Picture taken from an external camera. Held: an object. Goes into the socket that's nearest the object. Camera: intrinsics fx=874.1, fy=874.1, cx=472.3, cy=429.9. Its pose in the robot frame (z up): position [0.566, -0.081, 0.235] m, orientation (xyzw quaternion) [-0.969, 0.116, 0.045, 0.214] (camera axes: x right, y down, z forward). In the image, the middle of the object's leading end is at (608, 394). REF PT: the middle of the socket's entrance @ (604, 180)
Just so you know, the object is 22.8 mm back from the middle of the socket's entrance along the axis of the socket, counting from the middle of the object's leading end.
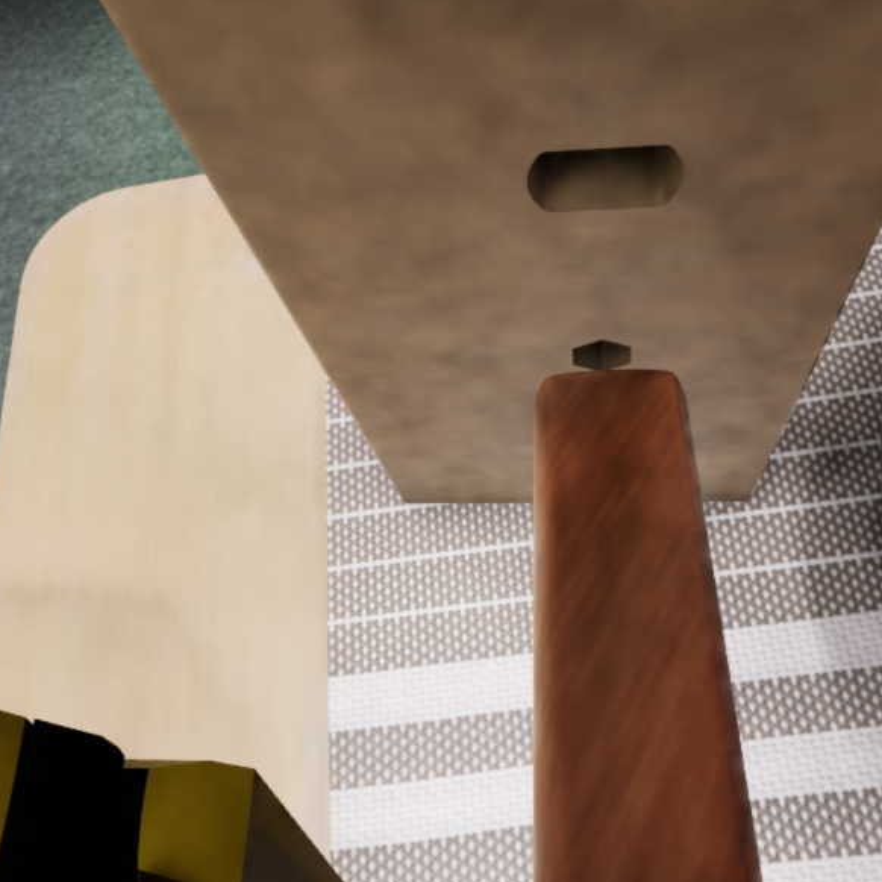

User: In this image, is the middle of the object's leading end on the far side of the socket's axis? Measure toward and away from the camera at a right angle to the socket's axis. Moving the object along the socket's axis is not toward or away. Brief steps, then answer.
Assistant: Leading end at (608, 394), socket at (604, 180)
Gap along the axis ≈ 22.8 mm
Pushed straight in, it lands at (603, 227)
Its miss has a component of 46.6 px away from the camera
Scale that way ≈ 5.38 px/mm
Offset = 46.6 / 5.38 = 8.7 mm
Final answer: yes

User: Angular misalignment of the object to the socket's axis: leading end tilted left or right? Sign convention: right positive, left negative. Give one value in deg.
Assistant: -2

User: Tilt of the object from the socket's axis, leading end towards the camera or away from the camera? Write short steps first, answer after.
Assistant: If it were straight, the object would be seen about 64° from end-on
It's seen about 37° from end-on
Its tail end leans 64 - 37 = 27° towards the camera, so its leading end points away from the camera
Final answer: away

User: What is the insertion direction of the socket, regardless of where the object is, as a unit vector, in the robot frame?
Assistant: [0.24, 0.97, 0.00]

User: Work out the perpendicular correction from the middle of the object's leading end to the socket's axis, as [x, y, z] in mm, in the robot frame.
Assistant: [0.1, 0.0, 8.7]

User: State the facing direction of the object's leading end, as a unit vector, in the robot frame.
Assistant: [0.19, 0.87, -0.45]
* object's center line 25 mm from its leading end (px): (621, 560)
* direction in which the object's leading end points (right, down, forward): [0.07, -0.63, 0.77]
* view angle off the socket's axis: 50°
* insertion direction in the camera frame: [0.04, -0.91, 0.40]
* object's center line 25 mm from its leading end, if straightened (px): (614, 617)
